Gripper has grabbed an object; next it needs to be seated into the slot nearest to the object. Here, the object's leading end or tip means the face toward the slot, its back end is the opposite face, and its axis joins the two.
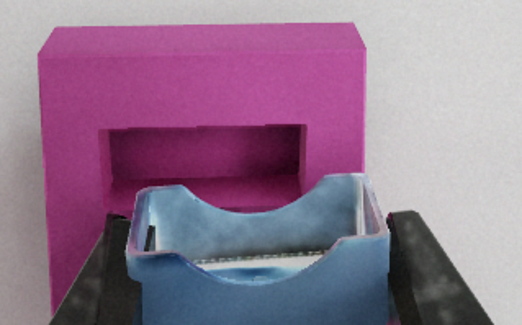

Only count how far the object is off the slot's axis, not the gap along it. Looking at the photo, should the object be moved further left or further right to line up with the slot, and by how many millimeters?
Further left, 5.7 mm
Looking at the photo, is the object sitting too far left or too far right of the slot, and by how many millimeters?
Too far right, 5.7 mm
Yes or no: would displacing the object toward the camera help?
No
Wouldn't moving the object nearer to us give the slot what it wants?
No
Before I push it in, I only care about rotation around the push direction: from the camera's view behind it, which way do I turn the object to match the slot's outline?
Clockwise
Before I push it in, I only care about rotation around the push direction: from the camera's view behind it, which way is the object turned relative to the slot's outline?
Counterclockwise
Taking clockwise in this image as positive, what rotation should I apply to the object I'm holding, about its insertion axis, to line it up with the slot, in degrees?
+2°
